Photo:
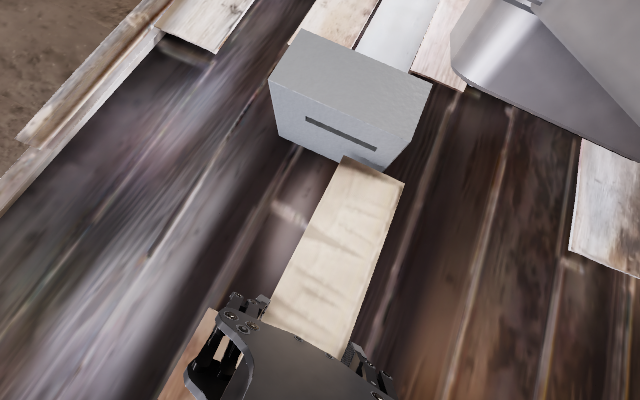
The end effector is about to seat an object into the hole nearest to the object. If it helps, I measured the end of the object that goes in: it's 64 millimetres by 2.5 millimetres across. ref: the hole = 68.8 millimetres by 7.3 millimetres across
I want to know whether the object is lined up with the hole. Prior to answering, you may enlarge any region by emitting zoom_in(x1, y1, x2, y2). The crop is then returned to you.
zoom_in(140, 20, 520, 400)
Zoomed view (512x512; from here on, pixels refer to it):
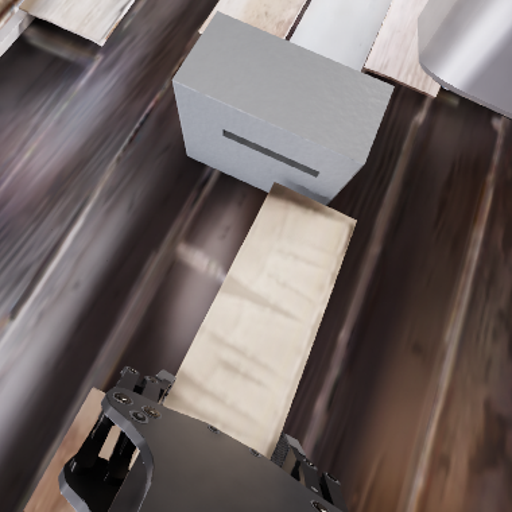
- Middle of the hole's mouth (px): (270, 153)
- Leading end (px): (314, 201)
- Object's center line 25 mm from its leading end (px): (302, 230)
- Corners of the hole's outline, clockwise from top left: (222, 128), (320, 172), (316, 177), (222, 135)
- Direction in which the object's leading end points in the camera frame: [0.42, -0.83, 0.36]
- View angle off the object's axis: 56°
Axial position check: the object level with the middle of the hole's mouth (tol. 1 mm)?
No
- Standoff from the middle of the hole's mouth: 7.1 mm
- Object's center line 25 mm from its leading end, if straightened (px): (302, 231)
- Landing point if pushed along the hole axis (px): (318, 193)
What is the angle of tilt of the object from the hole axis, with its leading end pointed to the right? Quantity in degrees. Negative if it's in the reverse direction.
1
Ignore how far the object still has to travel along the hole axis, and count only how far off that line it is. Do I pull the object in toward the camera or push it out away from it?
Pull it in toward the camera, 22.3 mm.
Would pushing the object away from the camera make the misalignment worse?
Yes
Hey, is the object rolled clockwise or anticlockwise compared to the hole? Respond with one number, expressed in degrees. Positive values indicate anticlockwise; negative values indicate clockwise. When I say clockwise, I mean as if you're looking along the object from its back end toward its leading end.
0
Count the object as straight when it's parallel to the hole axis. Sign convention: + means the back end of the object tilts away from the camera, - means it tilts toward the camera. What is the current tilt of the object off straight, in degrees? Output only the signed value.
-6
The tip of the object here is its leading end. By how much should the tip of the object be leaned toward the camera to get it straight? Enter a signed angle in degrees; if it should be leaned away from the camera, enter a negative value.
6°
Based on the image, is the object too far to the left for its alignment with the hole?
No
